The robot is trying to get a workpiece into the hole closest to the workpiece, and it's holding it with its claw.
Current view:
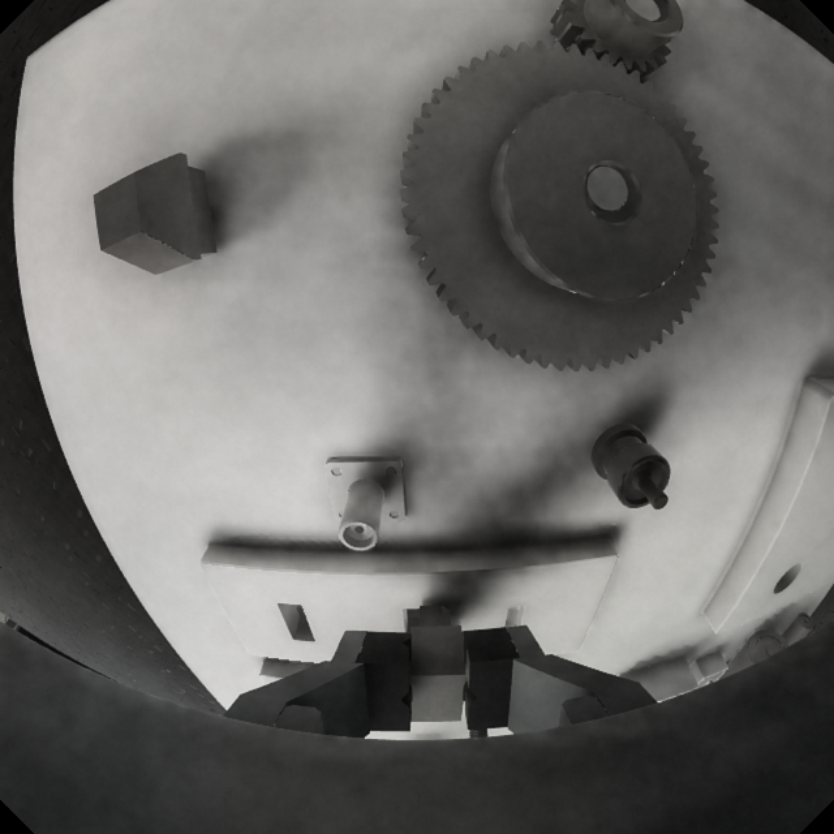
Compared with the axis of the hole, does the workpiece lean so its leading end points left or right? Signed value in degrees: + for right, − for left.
0
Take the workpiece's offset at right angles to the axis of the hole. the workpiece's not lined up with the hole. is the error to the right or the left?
to the right
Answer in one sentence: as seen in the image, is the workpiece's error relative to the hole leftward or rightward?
Its error is rightward.
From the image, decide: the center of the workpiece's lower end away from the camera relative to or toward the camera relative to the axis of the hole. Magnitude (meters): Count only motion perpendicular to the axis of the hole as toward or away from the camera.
Toward, 0.0039 m
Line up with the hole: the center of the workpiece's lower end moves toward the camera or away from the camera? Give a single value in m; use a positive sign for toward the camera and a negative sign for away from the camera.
-0.0039
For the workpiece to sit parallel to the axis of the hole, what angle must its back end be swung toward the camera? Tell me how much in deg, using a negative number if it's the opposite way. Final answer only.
-9
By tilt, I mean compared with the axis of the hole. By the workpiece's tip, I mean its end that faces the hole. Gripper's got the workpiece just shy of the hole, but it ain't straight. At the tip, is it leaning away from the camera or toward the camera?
Away
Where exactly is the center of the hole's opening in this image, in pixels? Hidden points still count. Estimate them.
[421, 627]
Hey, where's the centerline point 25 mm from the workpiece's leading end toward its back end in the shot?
[436, 698]
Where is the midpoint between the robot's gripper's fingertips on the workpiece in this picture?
[436, 654]
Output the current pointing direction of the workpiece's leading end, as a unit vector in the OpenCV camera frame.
[0.01, -0.26, 0.97]
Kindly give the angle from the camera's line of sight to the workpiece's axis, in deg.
46 degrees
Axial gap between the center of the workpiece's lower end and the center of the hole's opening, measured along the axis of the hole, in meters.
0.0023 m
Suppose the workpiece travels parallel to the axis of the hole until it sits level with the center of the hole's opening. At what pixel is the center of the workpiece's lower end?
[434, 620]
